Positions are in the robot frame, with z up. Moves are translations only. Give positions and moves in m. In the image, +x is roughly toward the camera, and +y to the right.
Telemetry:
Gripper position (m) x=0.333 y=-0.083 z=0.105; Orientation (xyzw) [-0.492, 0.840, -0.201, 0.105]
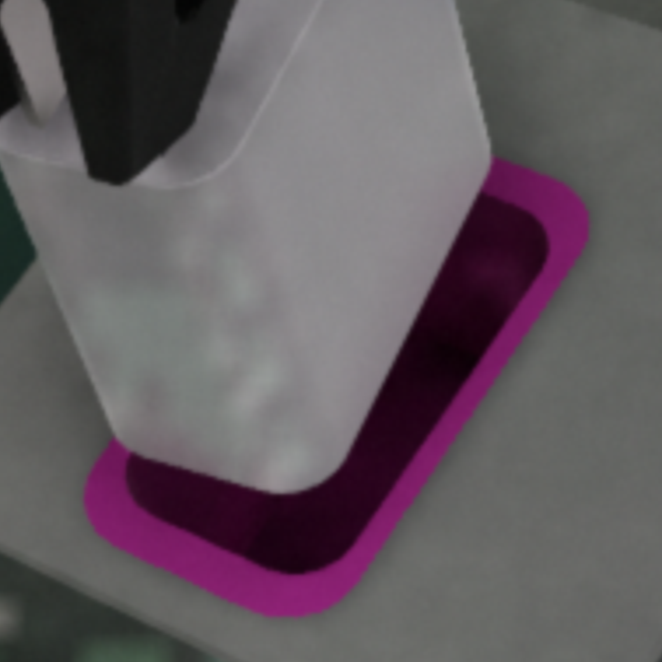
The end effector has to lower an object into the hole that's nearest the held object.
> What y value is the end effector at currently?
-0.083 m

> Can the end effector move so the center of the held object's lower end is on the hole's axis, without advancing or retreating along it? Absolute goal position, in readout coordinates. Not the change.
x=0.338 y=-0.081 z=0.105

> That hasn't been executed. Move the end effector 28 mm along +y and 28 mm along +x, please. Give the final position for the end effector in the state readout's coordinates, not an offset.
x=0.361 y=-0.055 z=0.105

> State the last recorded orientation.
[-0.492, 0.840, -0.201, 0.105]
